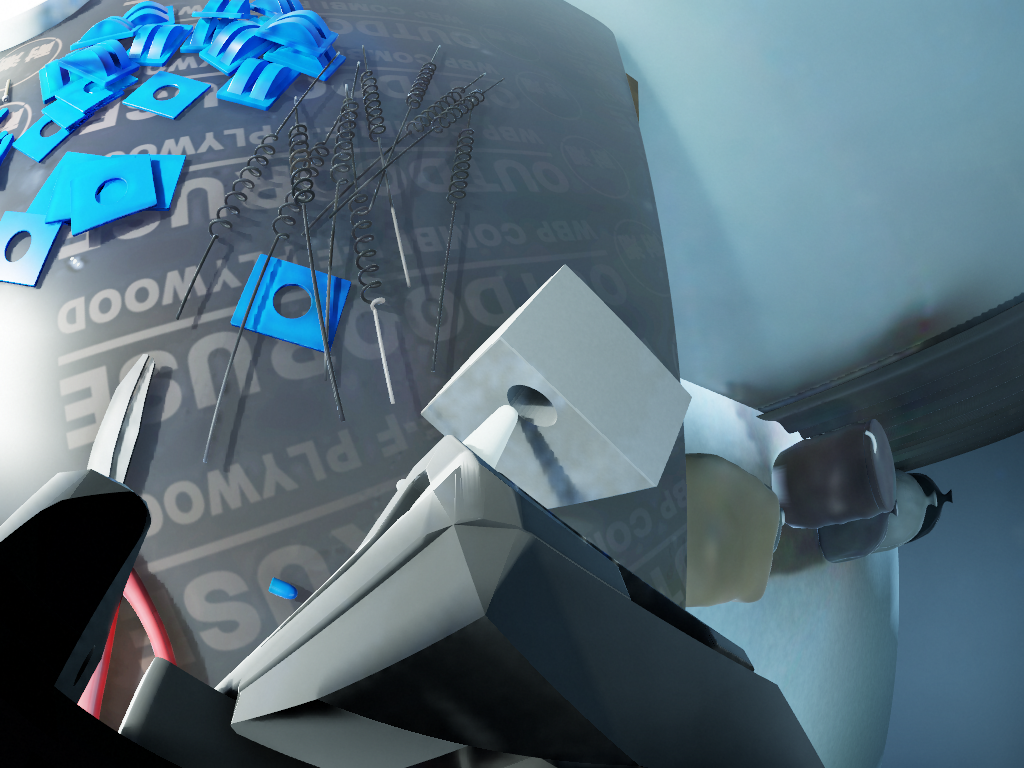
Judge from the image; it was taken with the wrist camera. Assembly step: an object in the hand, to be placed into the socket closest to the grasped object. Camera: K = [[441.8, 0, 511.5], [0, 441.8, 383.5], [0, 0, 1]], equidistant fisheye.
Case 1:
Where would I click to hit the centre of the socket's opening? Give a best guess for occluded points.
[531, 406]
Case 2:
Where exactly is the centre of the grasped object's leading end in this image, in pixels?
[511, 409]
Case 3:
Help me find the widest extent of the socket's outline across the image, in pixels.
57
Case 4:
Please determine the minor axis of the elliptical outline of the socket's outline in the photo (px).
31
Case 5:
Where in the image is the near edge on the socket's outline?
[541, 393]
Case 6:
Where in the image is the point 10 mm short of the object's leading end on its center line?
[493, 434]
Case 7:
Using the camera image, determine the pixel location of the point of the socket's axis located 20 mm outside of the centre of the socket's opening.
[494, 458]
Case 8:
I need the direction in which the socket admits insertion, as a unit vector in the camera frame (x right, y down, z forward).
[0.51, -0.66, 0.56]
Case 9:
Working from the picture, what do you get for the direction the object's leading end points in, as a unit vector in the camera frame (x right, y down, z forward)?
[0.50, -0.66, 0.56]
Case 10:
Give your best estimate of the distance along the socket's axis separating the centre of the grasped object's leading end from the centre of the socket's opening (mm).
3
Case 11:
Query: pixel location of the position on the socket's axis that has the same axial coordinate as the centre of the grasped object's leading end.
[527, 412]
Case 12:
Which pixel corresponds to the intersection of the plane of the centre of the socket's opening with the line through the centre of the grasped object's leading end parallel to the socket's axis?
[515, 403]
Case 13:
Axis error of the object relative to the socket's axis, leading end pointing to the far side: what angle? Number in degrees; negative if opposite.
0
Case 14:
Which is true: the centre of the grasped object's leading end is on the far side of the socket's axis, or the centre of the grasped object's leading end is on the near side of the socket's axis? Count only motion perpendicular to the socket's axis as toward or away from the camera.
Far side
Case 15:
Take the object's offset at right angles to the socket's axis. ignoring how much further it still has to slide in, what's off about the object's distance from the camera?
it's too far
